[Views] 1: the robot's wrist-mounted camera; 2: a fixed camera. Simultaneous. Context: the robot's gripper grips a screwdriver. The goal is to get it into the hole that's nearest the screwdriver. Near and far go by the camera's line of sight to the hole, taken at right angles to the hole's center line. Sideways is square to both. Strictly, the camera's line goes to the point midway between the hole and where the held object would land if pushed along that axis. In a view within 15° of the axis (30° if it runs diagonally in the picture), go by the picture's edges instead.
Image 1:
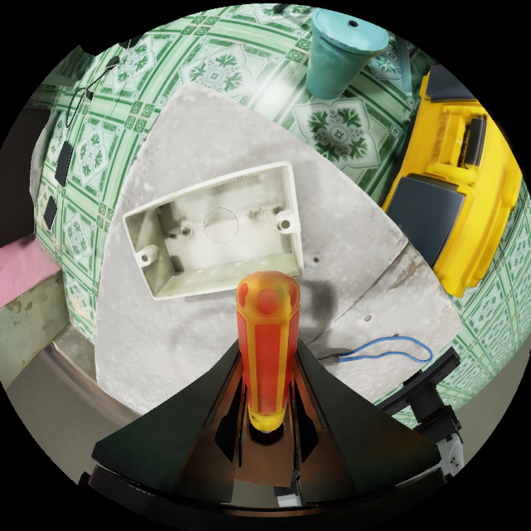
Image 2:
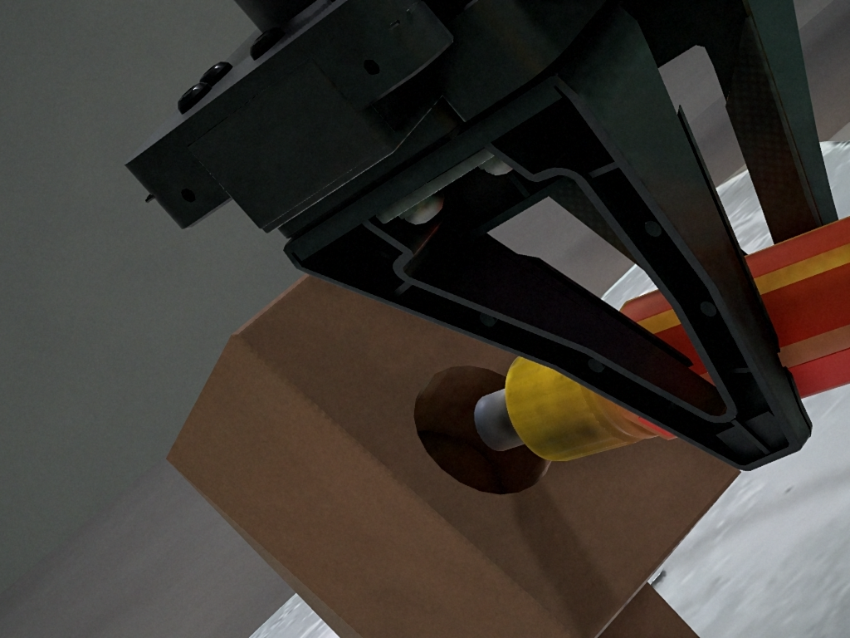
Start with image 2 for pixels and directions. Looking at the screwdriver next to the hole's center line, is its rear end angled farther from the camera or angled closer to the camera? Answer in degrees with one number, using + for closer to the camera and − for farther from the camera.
1
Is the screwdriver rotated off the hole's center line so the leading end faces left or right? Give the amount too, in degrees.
Left, 25 degrees
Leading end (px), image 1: (266, 427)
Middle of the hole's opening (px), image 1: (266, 428)
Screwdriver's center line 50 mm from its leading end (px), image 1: (266, 384)
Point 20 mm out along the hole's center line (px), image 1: (265, 427)
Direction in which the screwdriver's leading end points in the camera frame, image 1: [0.00, 0.96, 0.29]
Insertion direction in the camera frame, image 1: [0.02, 0.75, 0.67]
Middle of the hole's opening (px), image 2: (484, 429)
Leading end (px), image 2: (492, 424)
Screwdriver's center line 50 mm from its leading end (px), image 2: (701, 351)
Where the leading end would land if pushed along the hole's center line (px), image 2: (486, 432)
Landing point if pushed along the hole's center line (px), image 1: (266, 427)
